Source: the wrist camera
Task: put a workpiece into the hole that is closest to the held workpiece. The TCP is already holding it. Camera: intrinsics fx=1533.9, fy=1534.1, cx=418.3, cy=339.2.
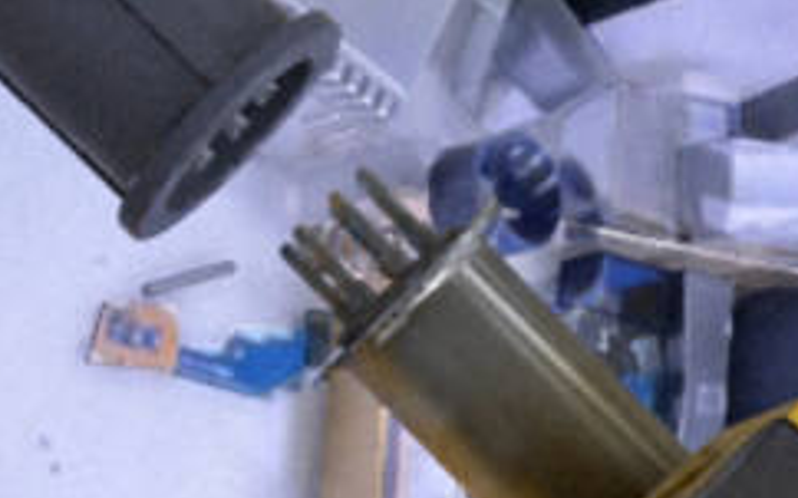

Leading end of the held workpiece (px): (322,206)
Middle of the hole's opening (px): (240,136)
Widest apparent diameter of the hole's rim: 210 px
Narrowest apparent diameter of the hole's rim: 34 px
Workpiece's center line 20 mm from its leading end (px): (449,338)
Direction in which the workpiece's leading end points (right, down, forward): [-0.70, -0.72, -0.04]
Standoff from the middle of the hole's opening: 10 mm
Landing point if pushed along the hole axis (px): (258,144)
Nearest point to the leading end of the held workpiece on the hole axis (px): (309,203)
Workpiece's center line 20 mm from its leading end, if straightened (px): (452,334)

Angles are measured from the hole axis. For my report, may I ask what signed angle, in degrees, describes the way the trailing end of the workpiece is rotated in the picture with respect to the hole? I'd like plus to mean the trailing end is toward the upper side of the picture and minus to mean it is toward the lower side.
-2°

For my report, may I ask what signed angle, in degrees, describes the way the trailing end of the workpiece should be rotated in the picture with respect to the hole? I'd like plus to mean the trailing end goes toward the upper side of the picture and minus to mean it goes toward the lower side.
+2°

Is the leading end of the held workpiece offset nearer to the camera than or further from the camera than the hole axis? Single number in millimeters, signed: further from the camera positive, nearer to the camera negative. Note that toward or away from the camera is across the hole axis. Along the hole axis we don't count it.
12

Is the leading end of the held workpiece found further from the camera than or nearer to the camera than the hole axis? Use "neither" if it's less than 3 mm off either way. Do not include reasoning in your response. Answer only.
Further
